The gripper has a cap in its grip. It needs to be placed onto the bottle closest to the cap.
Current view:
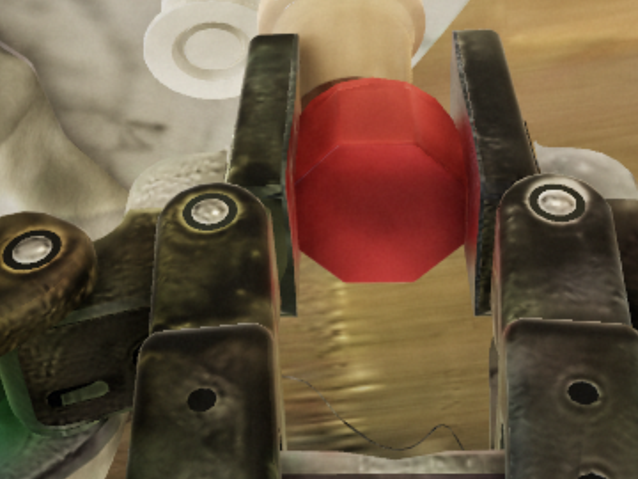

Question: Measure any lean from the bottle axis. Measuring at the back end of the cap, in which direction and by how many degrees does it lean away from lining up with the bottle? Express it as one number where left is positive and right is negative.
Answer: +2.5°
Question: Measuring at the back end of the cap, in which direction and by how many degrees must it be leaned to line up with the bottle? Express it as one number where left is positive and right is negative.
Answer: -2.5°
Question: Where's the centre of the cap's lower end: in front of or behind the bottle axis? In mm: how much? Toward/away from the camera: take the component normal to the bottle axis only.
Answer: In front, 0.2 mm
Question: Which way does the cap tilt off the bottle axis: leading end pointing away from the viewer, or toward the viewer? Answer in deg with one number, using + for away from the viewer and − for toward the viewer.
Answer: 15.1
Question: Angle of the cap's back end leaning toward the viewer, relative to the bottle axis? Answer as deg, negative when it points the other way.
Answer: 15.1
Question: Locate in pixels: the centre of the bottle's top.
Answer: [351, 119]
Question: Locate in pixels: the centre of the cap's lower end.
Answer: [374, 149]
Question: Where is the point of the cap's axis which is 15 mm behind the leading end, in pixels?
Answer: [378, 217]
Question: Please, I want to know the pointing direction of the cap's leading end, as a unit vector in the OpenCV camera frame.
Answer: [0.01, -0.51, 0.86]
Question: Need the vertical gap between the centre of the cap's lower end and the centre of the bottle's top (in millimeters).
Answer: 6.3 mm
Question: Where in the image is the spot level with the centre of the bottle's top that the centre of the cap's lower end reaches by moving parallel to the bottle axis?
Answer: [369, 116]
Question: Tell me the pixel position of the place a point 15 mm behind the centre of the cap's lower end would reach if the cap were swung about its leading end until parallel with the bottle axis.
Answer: [385, 237]
